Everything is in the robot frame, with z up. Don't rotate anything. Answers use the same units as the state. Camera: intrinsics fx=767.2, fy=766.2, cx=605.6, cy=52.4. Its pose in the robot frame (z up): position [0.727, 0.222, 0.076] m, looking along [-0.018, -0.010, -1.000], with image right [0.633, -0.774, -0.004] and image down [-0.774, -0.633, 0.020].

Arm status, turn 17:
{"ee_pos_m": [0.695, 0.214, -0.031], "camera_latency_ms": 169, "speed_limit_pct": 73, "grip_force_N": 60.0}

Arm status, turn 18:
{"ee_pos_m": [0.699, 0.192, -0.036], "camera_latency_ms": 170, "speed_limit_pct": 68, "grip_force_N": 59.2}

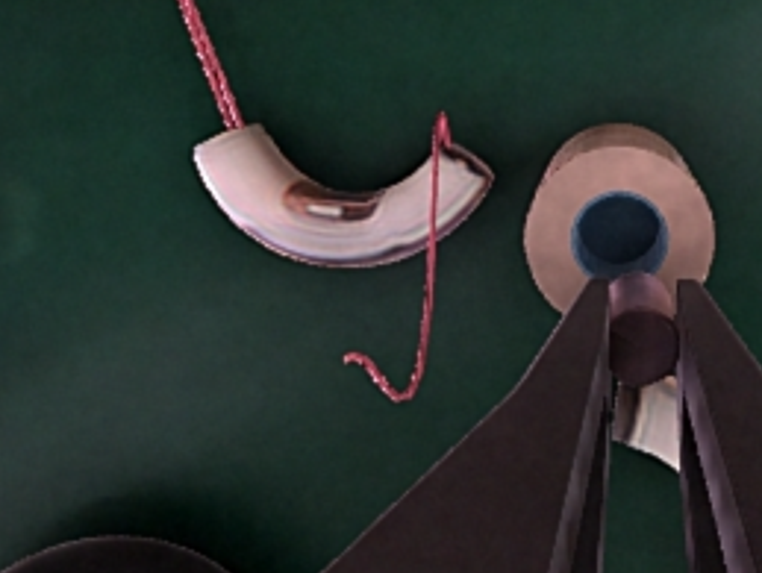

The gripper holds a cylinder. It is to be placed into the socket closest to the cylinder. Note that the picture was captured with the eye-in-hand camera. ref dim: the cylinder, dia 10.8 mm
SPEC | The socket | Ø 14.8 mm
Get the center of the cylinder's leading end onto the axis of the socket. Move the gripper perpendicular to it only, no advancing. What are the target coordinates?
[0.704, 0.200, -0.036]

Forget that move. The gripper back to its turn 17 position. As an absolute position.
[0.695, 0.214, -0.031]
